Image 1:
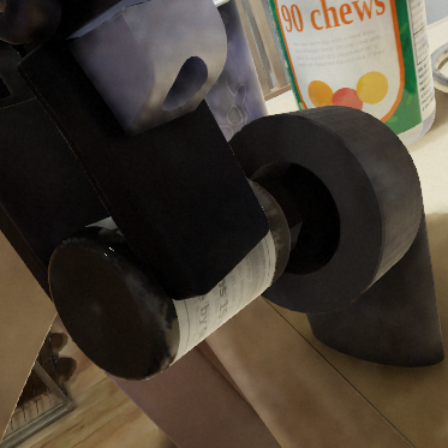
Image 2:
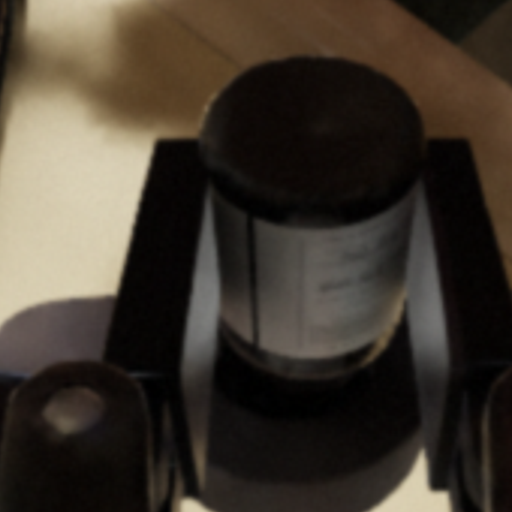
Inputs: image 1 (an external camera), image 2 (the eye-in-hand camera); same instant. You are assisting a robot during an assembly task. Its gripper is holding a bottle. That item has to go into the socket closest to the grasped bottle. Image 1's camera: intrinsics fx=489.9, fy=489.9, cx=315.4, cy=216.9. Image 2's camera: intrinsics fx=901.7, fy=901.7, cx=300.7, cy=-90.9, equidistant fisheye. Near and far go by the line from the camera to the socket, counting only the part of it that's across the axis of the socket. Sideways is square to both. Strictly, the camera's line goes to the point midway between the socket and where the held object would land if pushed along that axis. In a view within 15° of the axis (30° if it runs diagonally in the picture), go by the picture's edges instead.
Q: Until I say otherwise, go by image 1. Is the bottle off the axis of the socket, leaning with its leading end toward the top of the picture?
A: Yes

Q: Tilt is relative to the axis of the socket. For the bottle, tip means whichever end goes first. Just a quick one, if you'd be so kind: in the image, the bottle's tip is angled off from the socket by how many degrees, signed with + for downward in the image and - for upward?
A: -4°

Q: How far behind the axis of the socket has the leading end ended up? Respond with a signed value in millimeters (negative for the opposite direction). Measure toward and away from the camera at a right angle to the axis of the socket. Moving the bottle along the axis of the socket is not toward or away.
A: 2

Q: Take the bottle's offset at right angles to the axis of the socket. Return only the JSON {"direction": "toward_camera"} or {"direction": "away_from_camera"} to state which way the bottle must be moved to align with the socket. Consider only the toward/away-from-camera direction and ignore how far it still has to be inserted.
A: {"direction": "toward_camera"}
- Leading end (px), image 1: (267, 216)
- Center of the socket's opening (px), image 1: (288, 219)
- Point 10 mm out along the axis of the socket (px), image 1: (262, 232)
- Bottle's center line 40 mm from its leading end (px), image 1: (129, 296)
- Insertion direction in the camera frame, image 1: [0.51, -0.27, 0.82]
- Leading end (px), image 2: (306, 341)
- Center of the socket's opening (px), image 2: (289, 340)
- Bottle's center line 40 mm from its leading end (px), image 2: (311, 156)
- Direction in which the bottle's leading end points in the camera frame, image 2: [-0.01, 0.87, 0.49]
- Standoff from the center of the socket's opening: 4 mm
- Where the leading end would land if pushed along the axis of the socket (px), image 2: (306, 353)
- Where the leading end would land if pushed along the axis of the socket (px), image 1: (276, 212)

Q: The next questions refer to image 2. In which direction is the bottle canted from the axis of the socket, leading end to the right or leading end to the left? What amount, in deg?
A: 0°
